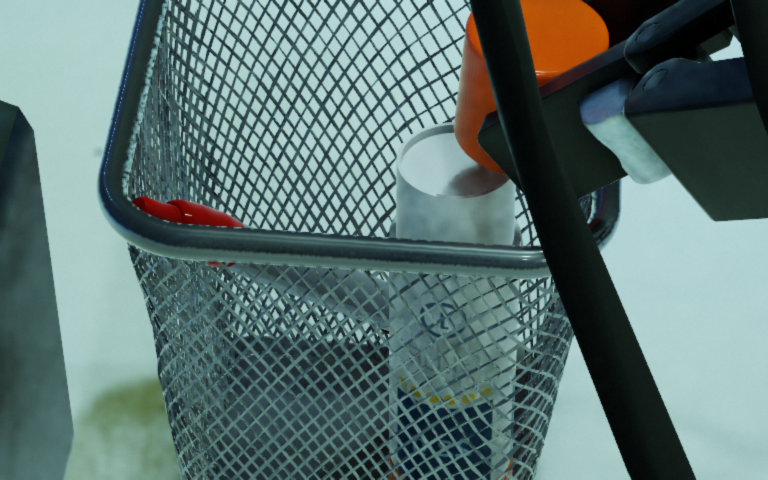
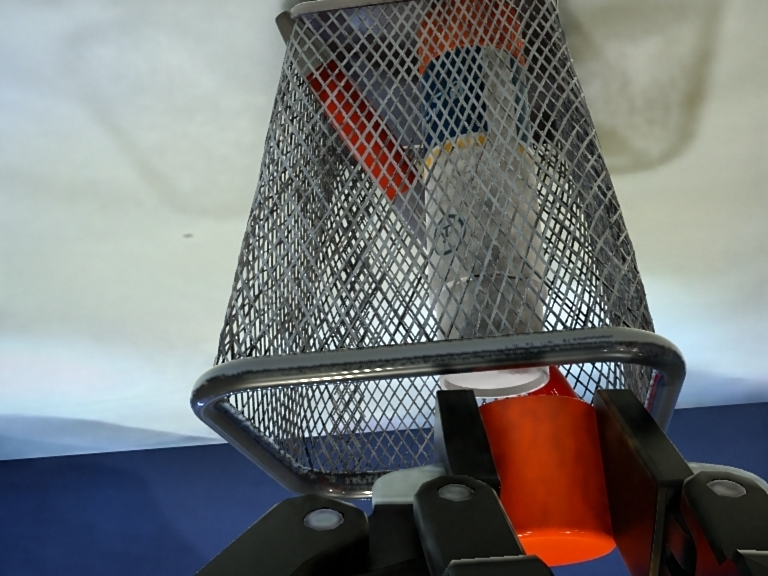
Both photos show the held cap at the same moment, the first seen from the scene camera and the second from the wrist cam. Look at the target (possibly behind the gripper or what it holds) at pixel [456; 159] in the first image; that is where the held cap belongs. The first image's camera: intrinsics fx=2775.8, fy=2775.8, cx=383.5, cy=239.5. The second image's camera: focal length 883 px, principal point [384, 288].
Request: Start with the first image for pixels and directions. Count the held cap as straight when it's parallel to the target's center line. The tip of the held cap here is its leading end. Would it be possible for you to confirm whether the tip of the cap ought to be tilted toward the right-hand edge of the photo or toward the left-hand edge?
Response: It ought to be tilted toward the right-hand edge.
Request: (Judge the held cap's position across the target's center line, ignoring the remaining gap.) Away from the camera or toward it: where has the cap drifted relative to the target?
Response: Toward it
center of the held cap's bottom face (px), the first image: [524, 132]
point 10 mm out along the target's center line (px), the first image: [457, 119]
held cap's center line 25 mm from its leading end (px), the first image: [537, 30]
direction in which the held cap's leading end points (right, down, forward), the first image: [-0.07, 0.73, 0.68]
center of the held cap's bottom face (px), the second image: [527, 420]
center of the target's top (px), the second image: [494, 381]
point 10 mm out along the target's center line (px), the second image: [497, 426]
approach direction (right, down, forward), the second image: [-0.02, -0.90, 0.43]
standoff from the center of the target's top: 13.2 mm
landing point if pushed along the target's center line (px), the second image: [522, 357]
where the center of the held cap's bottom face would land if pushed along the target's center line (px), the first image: [521, 184]
